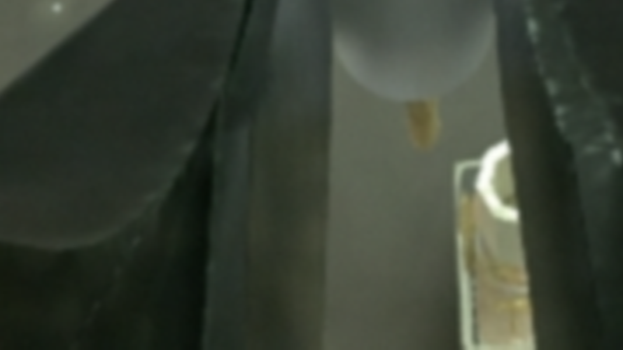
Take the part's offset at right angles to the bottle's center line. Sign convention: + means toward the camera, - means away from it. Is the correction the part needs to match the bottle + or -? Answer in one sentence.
The correction is -.
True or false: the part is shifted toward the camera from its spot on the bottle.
True
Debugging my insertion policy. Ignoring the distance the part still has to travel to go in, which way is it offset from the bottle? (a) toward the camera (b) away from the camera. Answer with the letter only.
a
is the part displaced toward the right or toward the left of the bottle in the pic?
toward the left
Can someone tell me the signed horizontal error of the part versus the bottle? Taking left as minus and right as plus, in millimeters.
-10.8 mm
